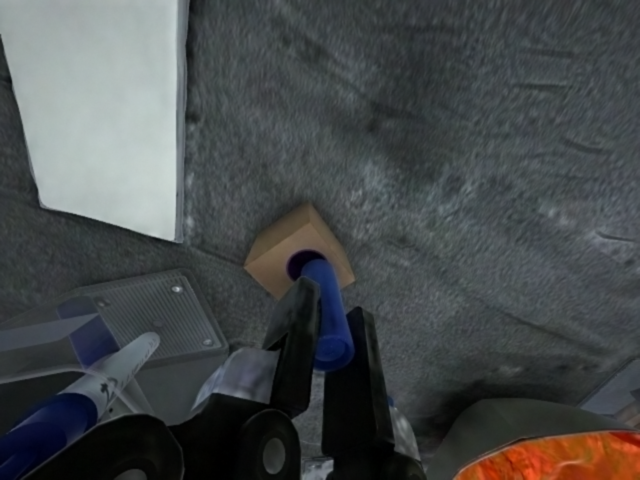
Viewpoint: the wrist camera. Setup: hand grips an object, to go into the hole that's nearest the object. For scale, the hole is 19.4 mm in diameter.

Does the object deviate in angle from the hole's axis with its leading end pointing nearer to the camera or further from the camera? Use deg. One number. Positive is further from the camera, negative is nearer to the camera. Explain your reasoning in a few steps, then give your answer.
Leading end at (317, 273)
30 mm back along its center line: (324, 319)
If it were straight, that would be at (323, 319)
The difference has a component of 0.5 px nearer to the camera
At about 2.06 px/mm, that's 0.5 / 2.06 = 0.2 mm
Its tail end leans asin(0.2 / 30) = 0° that way
Final answer: 0

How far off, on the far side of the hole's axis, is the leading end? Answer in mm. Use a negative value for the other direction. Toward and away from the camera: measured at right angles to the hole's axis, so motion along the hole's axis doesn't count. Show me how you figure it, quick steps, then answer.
Leading end at (317, 273), hole at (307, 268)
Gap along the axis ≈ 2.5 mm
Pushed straight in, it lands at (317, 271)
Its miss has a component of 3.6 px further from the camera
Scale that way ≈ 1.71 px/mm
Offset = 3.6 / 1.71 = 2.1 mm
Final answer: 2.1

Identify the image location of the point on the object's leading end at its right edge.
(334, 272)

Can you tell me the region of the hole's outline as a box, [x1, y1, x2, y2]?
[288, 251, 327, 284]

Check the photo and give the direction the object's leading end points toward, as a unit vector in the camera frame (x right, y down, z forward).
[-0.09, -0.41, 0.91]
